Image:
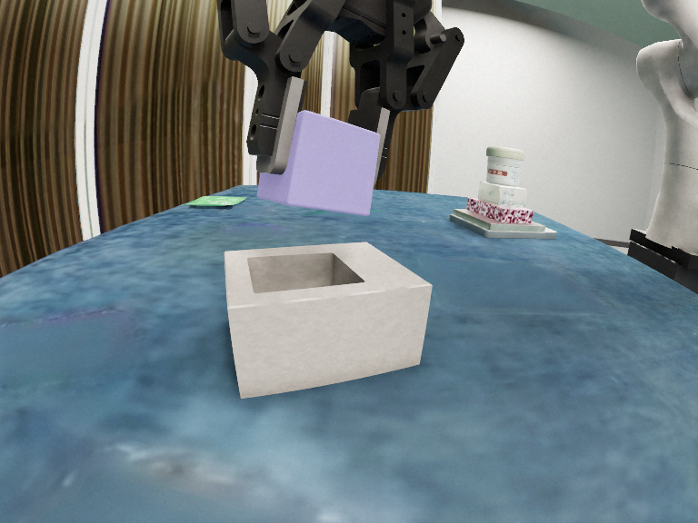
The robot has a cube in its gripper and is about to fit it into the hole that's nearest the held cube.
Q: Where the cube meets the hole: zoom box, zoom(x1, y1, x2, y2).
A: zoom(180, 30, 450, 300)
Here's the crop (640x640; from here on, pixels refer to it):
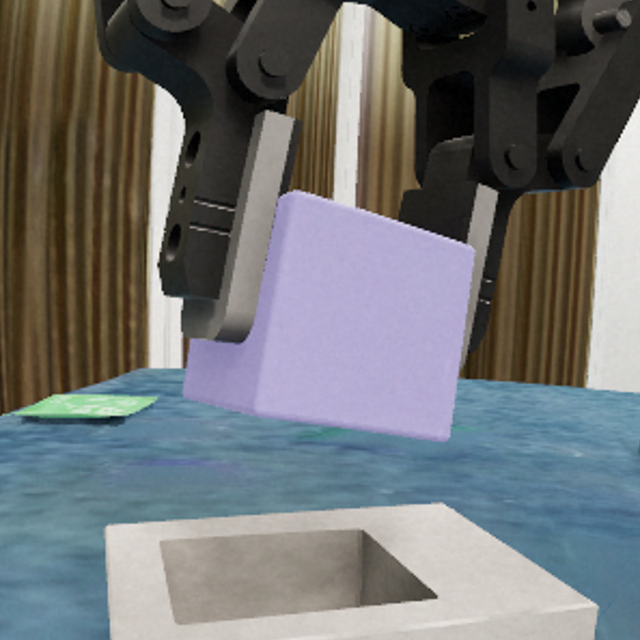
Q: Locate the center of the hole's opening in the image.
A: [283, 567]
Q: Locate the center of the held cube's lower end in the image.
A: [308, 418]
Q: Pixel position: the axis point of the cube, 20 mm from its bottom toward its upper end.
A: [326, 310]
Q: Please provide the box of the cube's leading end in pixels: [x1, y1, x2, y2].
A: [177, 397, 450, 443]
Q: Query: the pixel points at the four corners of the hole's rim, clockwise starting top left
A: [155, 541], [361, 525], [441, 598], [176, 625]
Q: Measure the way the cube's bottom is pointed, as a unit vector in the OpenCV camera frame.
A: [-0.17, 0.97, 0.18]
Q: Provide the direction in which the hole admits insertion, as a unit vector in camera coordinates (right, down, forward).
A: [-0.04, 0.95, 0.32]
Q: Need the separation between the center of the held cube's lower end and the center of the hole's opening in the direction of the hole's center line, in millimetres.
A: 26 mm
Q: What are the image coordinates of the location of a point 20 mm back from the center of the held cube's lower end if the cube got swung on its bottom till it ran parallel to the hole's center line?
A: [310, 308]
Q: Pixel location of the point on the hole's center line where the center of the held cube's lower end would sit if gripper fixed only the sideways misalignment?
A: [283, 425]
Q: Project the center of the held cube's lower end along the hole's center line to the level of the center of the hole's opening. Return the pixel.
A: [306, 552]
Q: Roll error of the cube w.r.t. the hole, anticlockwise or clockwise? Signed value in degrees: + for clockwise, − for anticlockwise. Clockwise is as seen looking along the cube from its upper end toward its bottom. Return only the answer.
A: -14
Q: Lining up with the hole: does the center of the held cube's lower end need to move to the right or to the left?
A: Left
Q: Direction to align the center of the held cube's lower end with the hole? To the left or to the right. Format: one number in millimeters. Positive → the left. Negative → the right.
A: 4
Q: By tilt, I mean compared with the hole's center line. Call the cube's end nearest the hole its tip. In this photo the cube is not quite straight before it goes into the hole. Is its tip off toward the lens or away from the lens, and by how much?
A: Toward the lens, 7°
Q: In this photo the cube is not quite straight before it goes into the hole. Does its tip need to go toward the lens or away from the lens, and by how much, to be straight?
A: Away from the lens, 7°
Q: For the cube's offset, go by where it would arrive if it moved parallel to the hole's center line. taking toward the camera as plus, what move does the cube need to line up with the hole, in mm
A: +8 mm
